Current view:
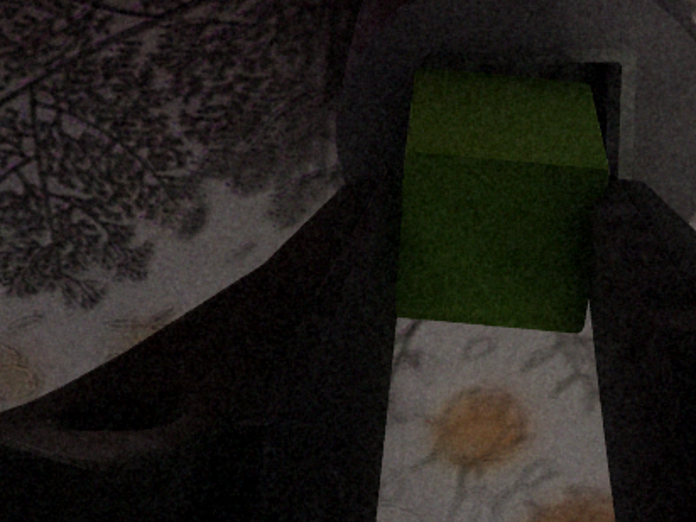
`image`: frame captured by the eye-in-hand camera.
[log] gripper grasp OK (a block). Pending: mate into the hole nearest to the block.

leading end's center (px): (494, 149)
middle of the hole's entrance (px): (529, 142)
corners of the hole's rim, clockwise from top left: (437, 66), (621, 61), (617, 214), (444, 217)
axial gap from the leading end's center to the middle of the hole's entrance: 2 mm
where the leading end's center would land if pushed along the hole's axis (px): (493, 143)
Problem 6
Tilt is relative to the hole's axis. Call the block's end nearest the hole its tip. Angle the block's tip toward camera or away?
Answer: toward
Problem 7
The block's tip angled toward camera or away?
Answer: away
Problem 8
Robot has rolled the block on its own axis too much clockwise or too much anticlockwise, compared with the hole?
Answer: clockwise
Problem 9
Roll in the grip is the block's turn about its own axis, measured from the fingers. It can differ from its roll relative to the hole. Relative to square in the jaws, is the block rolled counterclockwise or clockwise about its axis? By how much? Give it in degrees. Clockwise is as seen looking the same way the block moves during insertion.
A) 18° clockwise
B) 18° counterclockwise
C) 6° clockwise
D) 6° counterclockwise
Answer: C
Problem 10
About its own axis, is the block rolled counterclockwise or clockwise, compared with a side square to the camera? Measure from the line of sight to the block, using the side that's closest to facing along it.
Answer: clockwise
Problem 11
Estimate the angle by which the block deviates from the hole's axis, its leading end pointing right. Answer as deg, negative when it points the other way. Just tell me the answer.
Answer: 0
